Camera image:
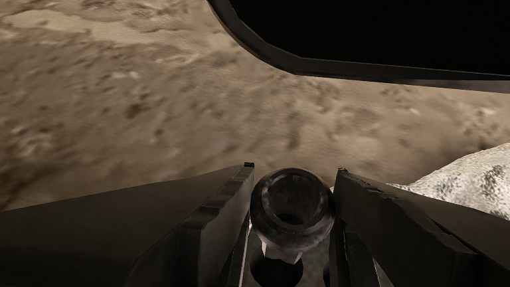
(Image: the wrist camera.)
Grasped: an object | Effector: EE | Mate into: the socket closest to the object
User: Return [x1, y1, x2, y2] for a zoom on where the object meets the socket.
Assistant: [180, 57, 410, 287]
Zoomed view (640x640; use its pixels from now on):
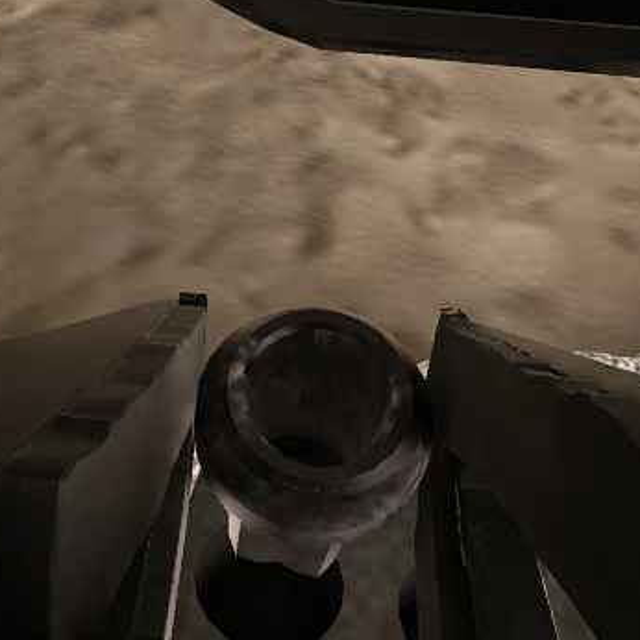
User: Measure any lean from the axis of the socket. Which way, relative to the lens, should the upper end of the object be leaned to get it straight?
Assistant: Away from the lens
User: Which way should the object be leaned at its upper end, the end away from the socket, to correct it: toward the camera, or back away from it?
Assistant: Back away from it
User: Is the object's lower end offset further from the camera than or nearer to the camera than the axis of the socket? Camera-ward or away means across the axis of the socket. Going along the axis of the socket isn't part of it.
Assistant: Nearer
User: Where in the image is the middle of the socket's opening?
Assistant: (269, 581)
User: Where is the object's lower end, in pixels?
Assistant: (291, 499)
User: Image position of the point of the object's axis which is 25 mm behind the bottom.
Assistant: (316, 406)
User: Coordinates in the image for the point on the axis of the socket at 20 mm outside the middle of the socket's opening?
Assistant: (291, 490)
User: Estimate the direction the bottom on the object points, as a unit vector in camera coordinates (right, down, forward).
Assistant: [-0.02, 0.53, 0.85]
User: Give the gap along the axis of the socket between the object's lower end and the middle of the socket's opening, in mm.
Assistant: 22 mm
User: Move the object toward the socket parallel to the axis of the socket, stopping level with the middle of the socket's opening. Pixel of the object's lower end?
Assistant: (265, 600)
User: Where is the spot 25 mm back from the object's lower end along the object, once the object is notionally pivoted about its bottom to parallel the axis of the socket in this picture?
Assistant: (330, 349)
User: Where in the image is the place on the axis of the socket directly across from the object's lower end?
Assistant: (295, 478)
